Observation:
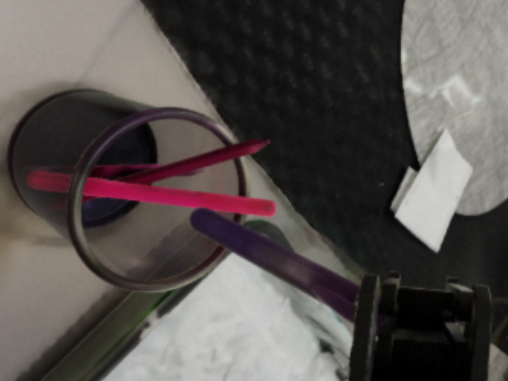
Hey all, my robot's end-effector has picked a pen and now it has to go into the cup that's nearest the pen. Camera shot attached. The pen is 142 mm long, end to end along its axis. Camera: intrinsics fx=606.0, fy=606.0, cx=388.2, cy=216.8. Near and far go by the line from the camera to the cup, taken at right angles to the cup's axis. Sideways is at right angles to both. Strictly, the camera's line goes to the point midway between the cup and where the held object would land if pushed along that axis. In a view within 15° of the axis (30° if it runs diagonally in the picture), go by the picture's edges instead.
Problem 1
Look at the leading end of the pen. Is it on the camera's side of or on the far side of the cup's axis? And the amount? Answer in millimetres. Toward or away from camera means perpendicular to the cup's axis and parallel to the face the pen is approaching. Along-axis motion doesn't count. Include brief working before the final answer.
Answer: Leading end at (198, 217), cup at (171, 203)
Gap along the axis ≈ 35.0 mm
Pushed straight in, it lands at (158, 196)
Its miss has a component of 14.8 px towards the camera
Scale that way ≈ 1.87 px/mm
Offset = 14.8 / 1.87 = 7.9 mm
Final answer: 7.9 mm to the camera's side

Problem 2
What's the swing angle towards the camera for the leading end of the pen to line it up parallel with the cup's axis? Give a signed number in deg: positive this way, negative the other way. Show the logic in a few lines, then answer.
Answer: If it were straight, the pen would be seen about 36° from end-on
It's seen about 35° from end-on
Its tail end leans 36 - 35 = 1° towards the camera, so its leading end points away from the camera
Final answer: 1

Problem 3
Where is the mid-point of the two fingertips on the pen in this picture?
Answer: (417, 315)

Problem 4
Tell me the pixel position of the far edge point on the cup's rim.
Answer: (232, 236)

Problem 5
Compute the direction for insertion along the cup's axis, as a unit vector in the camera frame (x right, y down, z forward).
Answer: [-0.73, -0.29, 0.62]

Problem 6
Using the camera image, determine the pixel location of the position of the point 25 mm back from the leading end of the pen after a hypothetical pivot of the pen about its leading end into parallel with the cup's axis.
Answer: (230, 235)
